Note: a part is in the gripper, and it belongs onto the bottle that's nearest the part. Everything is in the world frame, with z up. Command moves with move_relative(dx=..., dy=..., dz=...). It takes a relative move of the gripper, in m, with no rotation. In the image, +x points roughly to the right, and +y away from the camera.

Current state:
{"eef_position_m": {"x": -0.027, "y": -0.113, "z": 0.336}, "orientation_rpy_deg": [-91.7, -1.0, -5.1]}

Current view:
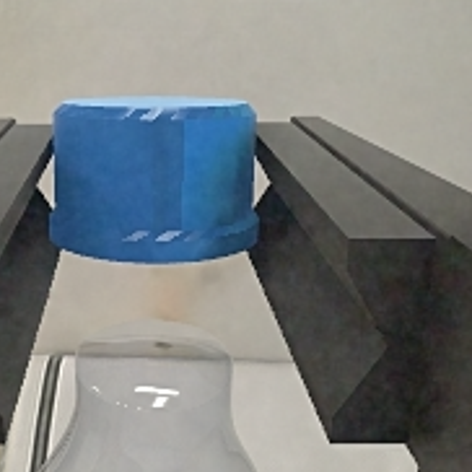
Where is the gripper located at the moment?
{"x": -0.027, "y": -0.113, "z": 0.336}

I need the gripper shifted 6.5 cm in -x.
move_relative(dx=-0.065, dy=0.000, dz=0.000)

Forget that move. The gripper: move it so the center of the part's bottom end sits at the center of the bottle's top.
move_relative(dx=0.000, dy=-0.003, dz=-0.021)
